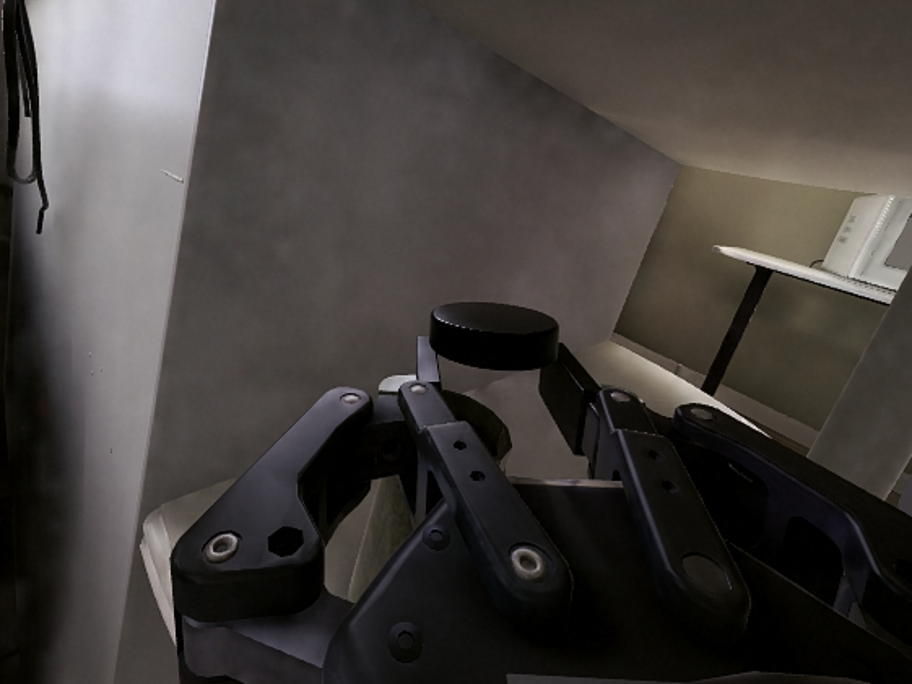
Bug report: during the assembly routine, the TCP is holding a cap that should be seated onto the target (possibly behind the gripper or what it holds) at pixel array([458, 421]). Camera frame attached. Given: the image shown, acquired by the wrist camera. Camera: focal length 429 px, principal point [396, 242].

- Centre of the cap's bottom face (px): [491, 347]
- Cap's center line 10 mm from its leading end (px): [492, 320]
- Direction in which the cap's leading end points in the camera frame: [-0.04, 1.00, 0.09]
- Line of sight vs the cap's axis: 72°
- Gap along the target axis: 0.027 m
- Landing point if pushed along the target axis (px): [470, 411]
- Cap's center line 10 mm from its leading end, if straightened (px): [499, 322]
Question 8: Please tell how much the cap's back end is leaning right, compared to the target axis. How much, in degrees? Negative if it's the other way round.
-14
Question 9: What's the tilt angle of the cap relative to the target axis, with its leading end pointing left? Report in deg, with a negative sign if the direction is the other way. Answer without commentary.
-14
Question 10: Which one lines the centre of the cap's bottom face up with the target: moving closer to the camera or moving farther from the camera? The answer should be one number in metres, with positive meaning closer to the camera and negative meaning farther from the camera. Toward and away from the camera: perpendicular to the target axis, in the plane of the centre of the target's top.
0.010
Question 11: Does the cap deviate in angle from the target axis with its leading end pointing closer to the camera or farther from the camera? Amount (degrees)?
Closer, 4°
